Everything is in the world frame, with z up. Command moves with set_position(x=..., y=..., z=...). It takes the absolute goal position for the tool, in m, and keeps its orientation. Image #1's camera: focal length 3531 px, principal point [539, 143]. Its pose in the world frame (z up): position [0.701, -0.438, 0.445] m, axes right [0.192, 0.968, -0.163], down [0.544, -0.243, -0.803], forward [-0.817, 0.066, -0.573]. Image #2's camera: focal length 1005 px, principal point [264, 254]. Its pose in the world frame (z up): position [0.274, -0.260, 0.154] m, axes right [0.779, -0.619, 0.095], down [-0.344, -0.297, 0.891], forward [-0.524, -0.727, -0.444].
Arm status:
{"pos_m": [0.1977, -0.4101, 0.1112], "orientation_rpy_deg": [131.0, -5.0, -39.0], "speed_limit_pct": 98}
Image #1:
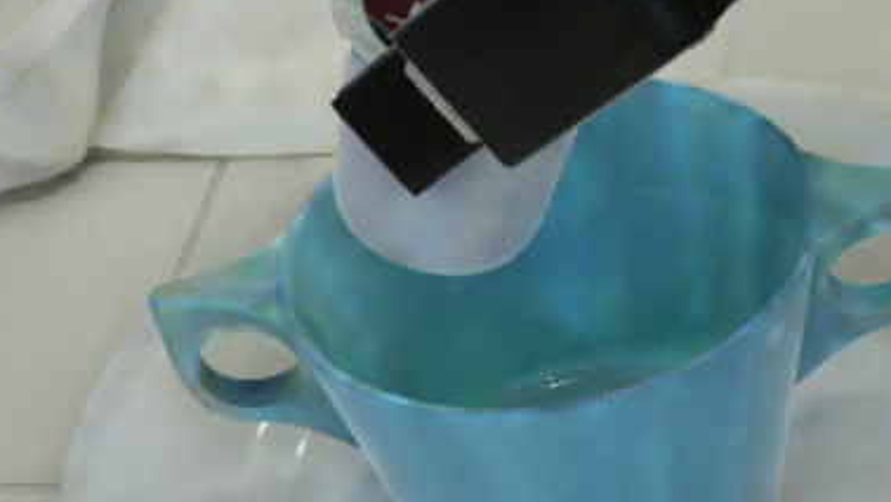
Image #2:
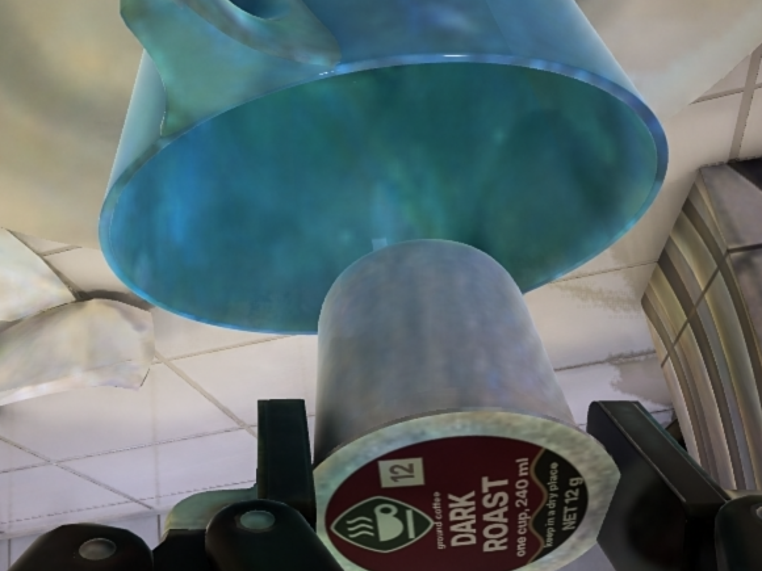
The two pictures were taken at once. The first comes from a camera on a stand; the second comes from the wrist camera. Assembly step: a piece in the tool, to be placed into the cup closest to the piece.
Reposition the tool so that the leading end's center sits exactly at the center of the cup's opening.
set_position(x=0.2022, y=-0.3920, z=0.1035)
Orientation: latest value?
[131.0, -5.0, -39.0]
